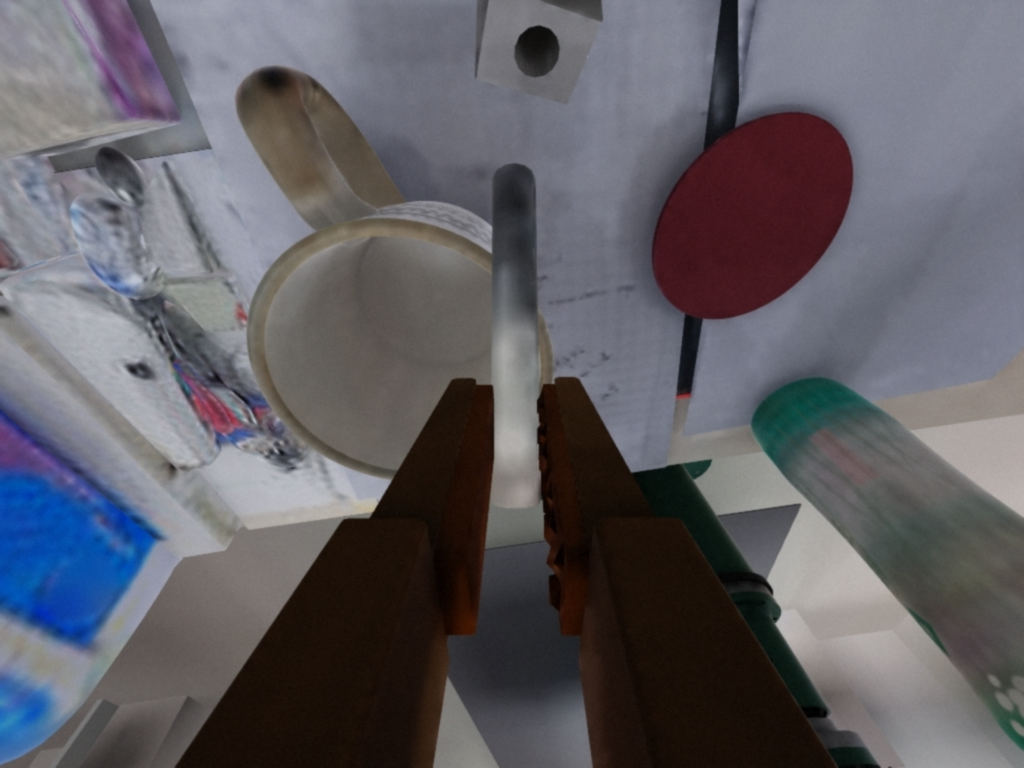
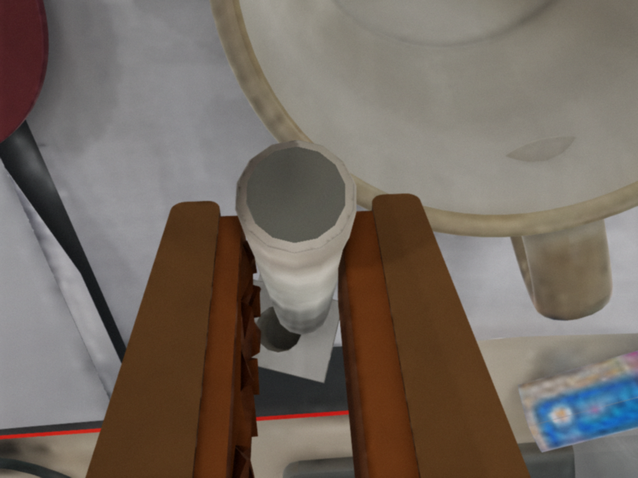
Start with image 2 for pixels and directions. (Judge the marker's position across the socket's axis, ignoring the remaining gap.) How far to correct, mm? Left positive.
5.1 mm

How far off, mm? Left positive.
-5.1 mm

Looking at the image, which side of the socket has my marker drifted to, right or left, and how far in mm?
Right, 5.1 mm

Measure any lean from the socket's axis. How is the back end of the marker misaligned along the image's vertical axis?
Tilted up

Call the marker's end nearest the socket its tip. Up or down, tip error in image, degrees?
Down 4°

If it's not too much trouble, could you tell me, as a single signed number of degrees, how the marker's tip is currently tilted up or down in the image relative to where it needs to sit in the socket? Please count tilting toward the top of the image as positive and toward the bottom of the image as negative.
-4°

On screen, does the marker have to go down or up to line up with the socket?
Down

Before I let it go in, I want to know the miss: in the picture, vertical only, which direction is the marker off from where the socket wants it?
Up
